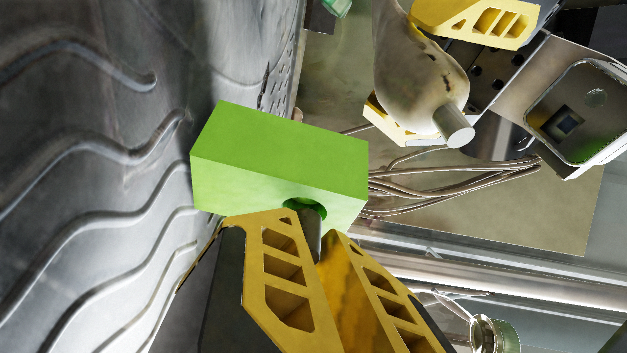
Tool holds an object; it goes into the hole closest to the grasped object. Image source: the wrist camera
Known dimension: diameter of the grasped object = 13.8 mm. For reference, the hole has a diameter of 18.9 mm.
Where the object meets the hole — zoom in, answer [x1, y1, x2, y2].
[260, 170, 360, 270]
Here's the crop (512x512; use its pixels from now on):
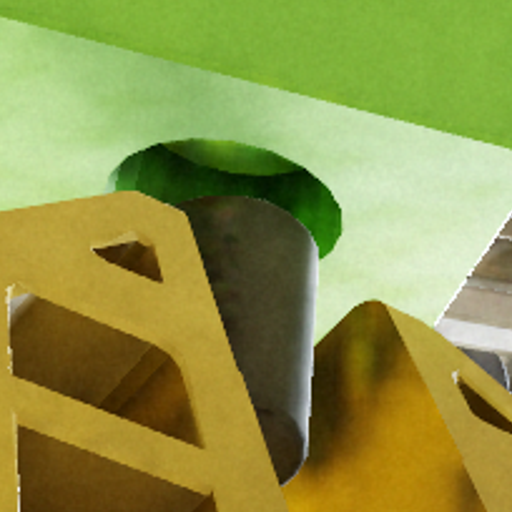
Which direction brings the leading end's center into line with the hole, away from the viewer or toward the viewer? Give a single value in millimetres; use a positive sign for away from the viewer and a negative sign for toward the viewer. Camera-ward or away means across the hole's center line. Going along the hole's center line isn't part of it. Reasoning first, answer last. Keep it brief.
Leading end at [228, 253], hole at [222, 213]
Gap along the axis ≈ 4.0 mm
Pushed straight in, it lands at [235, 210]
Its miss has a component of 4.5 px toward the viewer
Scale that way ≈ 7.2 px/mm
Offset = 4.5 / 7.2 = 0.6 mm
Answer: +0.6
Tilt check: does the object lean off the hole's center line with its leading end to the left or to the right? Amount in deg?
4 deg left
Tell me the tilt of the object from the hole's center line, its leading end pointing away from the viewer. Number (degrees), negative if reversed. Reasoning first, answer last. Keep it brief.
Leading end at [228, 253]
10 mm back along its center line: [221, 359]
If it were straight, that would be at [208, 369]
The difference has a component of 10.3 px toward the viewer
At about 6.81 px/mm, that's 10.3 / 6.81 = 1.5 mm
Its rear end leans asin(1.5 / 10) = 9° that way, so its leading end points away from the viewer
Answer: +9
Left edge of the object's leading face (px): [137, 243]
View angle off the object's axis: 49 deg
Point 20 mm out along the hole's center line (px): [182, 446]
